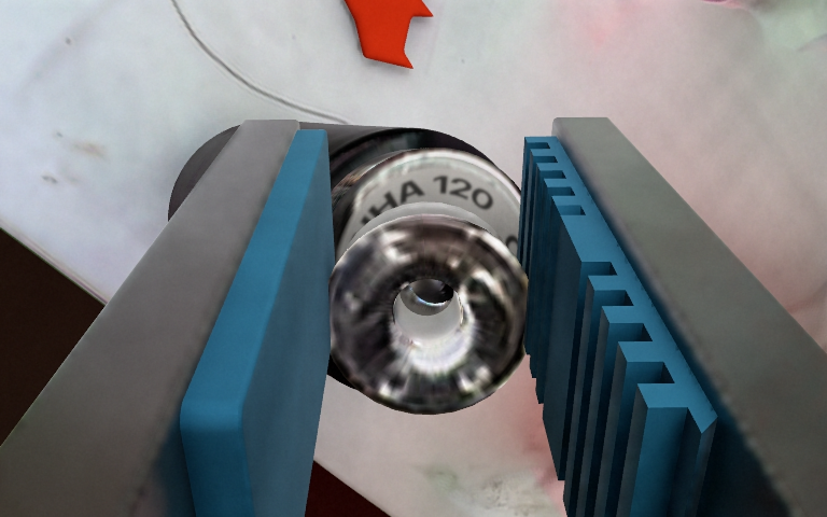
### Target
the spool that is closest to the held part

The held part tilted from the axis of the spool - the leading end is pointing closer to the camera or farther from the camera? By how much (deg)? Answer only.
18° farther
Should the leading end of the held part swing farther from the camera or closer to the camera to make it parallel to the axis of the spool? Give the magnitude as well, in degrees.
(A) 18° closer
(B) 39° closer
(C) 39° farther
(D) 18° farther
A
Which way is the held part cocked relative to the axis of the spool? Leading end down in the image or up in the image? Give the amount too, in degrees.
16° up
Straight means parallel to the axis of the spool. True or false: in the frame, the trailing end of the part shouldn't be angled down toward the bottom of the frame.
True
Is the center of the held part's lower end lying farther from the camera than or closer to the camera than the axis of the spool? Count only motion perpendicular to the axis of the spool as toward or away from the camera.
Closer
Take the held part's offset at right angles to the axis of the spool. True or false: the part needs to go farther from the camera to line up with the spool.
True
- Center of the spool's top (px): (437, 273)
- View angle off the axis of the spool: 25°
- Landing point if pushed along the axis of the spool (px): (402, 280)
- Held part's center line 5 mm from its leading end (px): (427, 304)
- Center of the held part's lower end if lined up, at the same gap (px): (464, 281)
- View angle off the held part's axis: 18°
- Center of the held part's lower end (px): (426, 289)
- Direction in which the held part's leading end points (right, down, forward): [0.00, -0.27, 0.96]
